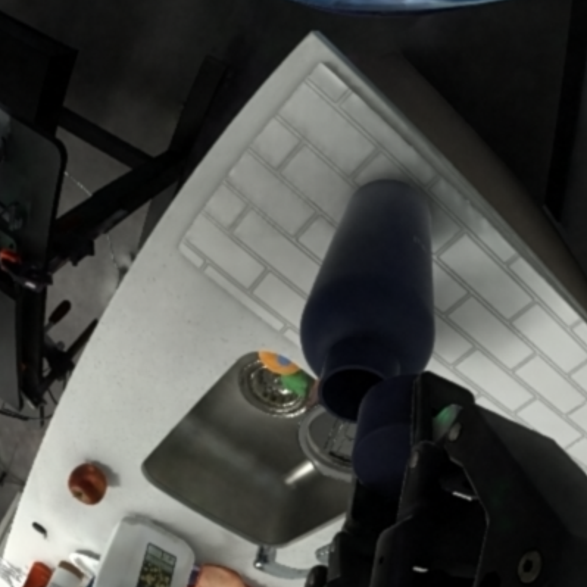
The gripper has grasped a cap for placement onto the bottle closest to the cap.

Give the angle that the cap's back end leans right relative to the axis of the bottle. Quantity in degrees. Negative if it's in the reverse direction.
-1
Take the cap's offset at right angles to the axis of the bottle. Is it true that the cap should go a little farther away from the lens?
Yes
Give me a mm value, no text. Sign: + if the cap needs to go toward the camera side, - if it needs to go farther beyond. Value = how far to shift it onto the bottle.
-16.5
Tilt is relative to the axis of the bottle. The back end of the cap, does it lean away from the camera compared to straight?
No
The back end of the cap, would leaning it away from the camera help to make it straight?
Yes
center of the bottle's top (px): [357, 396]
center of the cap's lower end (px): [413, 415]
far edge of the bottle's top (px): [356, 424]
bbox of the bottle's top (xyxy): [317, 365, 397, 424]
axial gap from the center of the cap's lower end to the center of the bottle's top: 25.6 mm
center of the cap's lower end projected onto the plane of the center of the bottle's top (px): [414, 373]
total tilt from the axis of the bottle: 4°
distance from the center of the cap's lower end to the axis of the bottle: 29.2 mm
